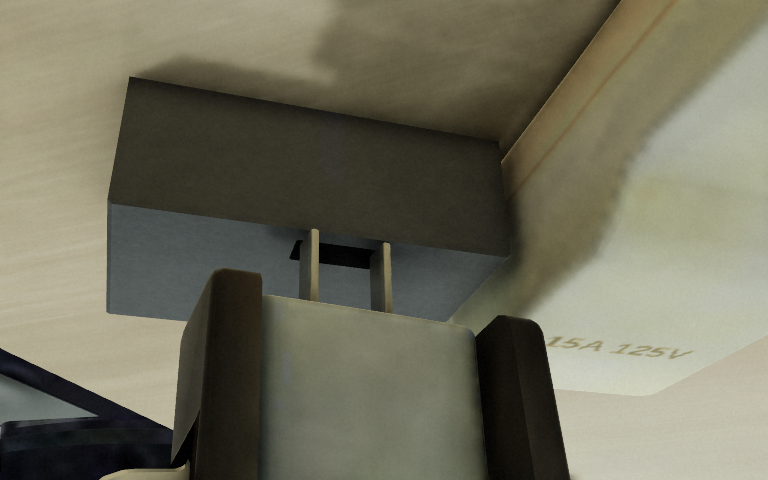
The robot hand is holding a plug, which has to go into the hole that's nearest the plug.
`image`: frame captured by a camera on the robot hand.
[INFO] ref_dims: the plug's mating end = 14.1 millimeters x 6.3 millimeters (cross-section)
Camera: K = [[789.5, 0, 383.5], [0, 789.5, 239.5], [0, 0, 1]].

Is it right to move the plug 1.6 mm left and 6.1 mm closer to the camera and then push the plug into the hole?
No. That move goes the wrong way. Roll the plug 7.7° counterclockwise, as seen from its rear end. Move the plug 1.6 mm left and 6.1 mm farther from the camera. Then slide it straight in.

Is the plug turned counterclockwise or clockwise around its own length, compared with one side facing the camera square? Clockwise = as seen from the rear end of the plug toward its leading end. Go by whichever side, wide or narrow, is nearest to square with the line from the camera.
clockwise

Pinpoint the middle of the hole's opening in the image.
(335, 255)

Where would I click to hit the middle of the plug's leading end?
(345, 243)

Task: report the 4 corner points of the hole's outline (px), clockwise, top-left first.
(296, 239), (383, 251), (371, 269), (288, 259)

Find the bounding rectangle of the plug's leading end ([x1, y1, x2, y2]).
[298, 226, 391, 258]

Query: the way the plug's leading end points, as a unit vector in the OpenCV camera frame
[-0.03, -0.88, 0.48]

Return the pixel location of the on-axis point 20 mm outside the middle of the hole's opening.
(333, 365)

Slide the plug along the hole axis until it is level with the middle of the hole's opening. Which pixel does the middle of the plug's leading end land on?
(345, 238)

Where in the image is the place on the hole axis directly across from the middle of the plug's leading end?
(335, 260)
